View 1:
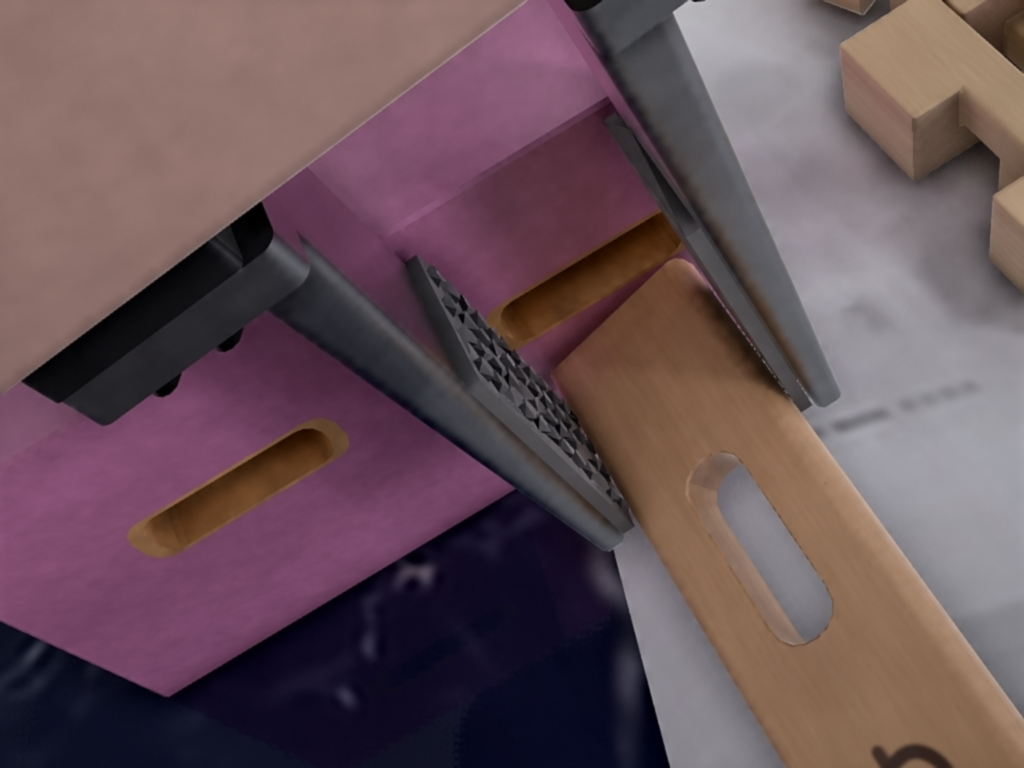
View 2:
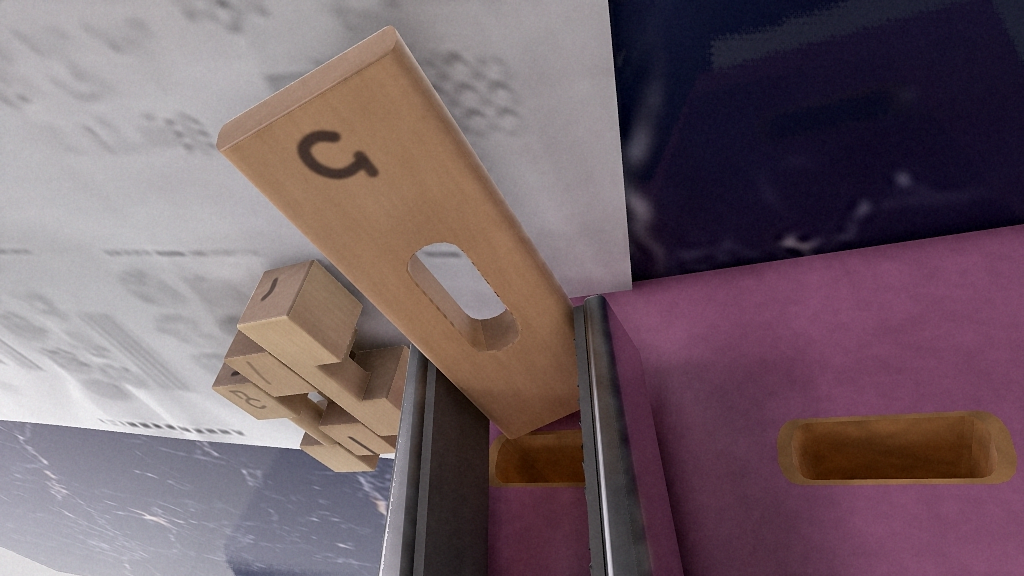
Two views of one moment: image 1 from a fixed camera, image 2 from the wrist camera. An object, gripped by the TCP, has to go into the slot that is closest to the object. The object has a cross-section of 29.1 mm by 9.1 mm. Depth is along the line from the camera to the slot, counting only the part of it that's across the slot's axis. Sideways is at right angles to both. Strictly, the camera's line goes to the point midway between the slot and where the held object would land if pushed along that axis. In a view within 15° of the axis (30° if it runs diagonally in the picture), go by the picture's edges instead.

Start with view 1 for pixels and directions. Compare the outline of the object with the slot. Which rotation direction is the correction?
Clockwise
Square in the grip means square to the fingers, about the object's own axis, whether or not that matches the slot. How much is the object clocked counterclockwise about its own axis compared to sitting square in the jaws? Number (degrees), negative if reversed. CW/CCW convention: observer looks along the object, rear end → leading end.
15
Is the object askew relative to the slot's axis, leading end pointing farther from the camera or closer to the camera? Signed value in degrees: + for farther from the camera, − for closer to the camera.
1
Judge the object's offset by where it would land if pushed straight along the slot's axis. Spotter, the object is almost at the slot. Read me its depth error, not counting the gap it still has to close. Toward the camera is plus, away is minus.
-13 mm
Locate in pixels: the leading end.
(622, 323)
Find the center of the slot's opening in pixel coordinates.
(592, 277)
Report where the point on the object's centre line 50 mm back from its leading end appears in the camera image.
(789, 576)
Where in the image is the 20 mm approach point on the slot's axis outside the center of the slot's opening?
(656, 373)
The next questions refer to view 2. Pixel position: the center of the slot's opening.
(559, 457)
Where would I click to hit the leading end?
(559, 401)
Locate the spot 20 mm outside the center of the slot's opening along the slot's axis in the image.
(520, 414)
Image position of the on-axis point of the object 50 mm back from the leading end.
(451, 269)
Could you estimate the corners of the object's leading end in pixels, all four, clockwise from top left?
(499, 411), (611, 359), (623, 391), (506, 443)
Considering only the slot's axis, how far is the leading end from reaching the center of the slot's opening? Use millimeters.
2 mm
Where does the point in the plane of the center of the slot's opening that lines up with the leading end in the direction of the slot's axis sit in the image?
(562, 406)
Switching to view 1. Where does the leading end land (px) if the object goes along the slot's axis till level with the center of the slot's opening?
(615, 314)
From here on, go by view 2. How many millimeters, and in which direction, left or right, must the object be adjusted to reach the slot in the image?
8 mm, left
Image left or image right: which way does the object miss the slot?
Image right
